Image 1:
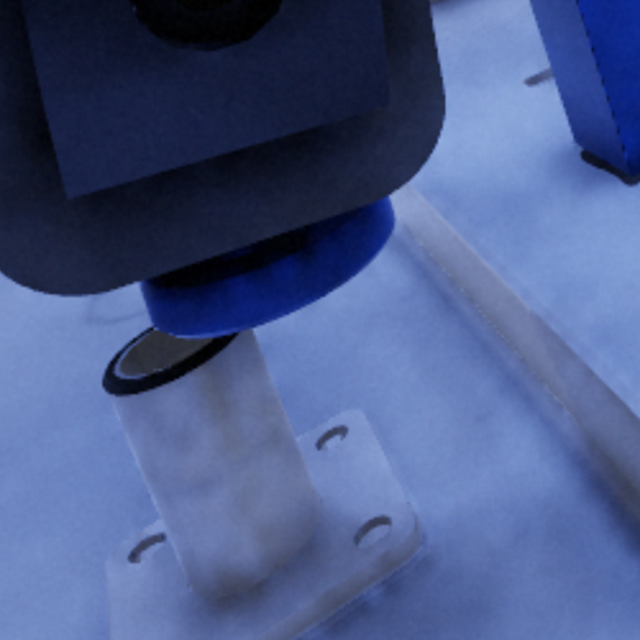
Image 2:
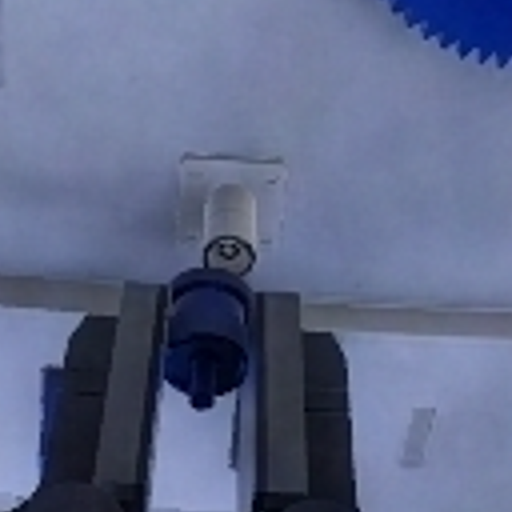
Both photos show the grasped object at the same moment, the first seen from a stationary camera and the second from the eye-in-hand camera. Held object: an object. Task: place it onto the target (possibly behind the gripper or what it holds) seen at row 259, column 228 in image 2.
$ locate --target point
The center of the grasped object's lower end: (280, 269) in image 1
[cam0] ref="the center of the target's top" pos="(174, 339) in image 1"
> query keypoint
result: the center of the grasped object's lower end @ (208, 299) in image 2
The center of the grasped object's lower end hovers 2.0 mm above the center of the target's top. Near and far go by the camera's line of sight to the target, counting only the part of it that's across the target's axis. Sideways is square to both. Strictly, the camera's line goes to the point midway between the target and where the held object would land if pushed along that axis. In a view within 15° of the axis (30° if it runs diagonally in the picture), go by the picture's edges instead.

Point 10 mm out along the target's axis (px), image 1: (115, 197)
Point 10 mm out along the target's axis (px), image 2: (227, 298)
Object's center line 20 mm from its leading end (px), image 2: (202, 391)
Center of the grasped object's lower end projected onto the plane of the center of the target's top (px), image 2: (209, 291)
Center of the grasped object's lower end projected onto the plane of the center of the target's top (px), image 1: (291, 297)

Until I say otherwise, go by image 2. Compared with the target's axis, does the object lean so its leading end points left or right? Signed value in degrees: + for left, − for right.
-0.3

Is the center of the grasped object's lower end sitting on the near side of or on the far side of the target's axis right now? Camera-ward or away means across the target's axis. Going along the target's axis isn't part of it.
Far side

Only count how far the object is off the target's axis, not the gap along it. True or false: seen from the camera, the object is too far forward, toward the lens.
False

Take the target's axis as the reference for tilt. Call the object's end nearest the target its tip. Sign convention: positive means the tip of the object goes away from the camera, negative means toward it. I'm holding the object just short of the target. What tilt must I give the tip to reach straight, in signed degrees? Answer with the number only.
3.4
